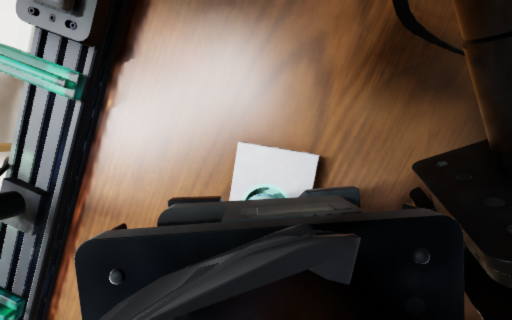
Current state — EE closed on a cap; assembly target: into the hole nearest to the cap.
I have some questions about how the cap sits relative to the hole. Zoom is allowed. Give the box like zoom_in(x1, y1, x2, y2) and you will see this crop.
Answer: zoom_in(210, 160, 310, 260)
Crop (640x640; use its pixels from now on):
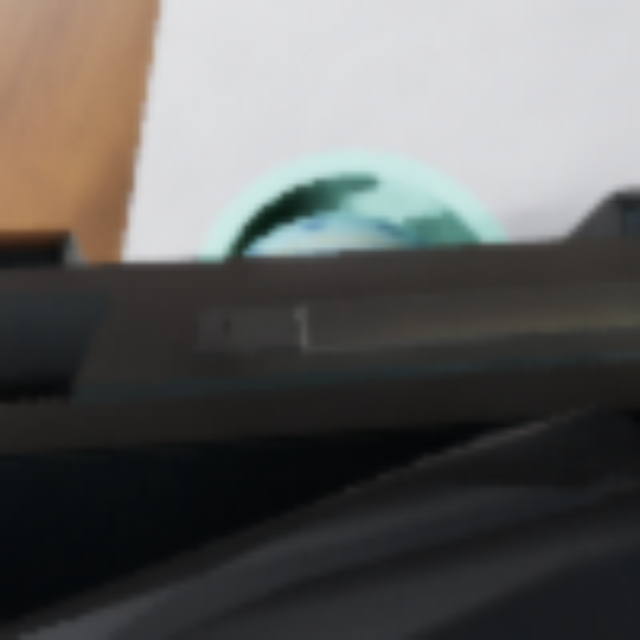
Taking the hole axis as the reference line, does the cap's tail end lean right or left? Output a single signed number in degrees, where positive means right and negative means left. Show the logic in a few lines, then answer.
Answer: Leading end at (344, 345)
10 mm back along its center line: (346, 376)
If it were straight, that would be at (336, 376)
The difference has a component of 9.0 px right
At about 8.69 px/mm, that's 9.0 / 8.69 = 1.0 mm
Its tail end leans asin(1.0 / 10) = 6° that way, so its leading end points left
=> 6
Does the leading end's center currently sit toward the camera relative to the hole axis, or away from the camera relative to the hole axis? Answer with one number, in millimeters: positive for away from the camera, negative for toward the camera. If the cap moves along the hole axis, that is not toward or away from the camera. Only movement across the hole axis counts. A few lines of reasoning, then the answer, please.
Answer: Leading end at (344, 345), hole at (357, 318)
Gap along the axis ≈ 4.1 mm
Pushed straight in, it lands at (346, 333)
Its miss has a component of 16.9 px away from the camera
Scale that way ≈ 7.62 px/mm
Offset = 16.9 / 7.62 = 2.2 mm
=> 2.2
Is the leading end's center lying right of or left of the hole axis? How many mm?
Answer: Left, 1.0 mm
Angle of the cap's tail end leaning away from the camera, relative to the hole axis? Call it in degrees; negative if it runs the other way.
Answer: -1
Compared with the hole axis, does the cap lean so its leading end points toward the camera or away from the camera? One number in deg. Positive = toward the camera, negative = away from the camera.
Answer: -1
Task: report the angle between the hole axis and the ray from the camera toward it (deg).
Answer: 20°
